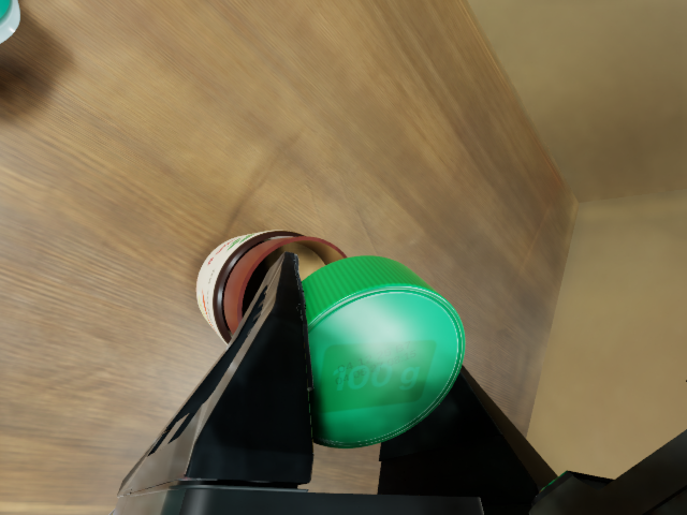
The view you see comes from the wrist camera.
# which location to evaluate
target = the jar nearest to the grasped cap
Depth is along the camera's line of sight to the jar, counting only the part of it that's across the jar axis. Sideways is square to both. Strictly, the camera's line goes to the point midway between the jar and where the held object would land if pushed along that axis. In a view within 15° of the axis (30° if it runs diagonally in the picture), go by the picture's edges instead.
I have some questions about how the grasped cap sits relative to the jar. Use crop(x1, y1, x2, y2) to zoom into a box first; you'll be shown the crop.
crop(150, 195, 470, 515)
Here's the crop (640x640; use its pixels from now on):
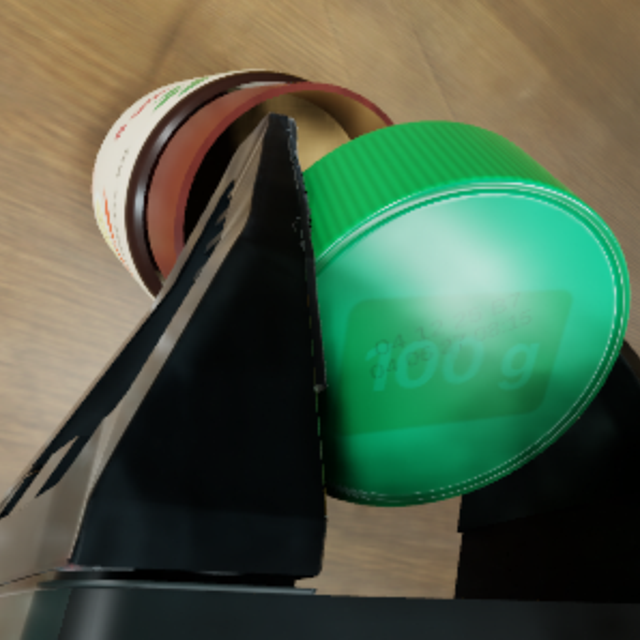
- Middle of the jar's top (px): [314, 218]
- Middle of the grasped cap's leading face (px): [413, 276]
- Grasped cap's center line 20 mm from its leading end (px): [449, 343]
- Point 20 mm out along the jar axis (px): [363, 235]
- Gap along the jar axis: 18.5 mm
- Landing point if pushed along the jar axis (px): [363, 257]
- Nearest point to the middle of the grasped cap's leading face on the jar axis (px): [359, 233]
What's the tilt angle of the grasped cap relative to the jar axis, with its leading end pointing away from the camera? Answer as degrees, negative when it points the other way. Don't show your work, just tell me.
+9
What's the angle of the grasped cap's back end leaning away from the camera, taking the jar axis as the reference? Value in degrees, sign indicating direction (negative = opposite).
-9
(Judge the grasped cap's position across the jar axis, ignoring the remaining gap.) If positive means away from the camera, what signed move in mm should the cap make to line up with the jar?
-15.9 mm
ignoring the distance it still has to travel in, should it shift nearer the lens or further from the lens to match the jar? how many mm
nearer the lens, 15.9 mm
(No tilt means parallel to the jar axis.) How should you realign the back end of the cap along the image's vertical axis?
Tilt it up
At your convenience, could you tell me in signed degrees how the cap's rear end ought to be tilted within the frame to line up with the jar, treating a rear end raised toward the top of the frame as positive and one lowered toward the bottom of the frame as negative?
+24°
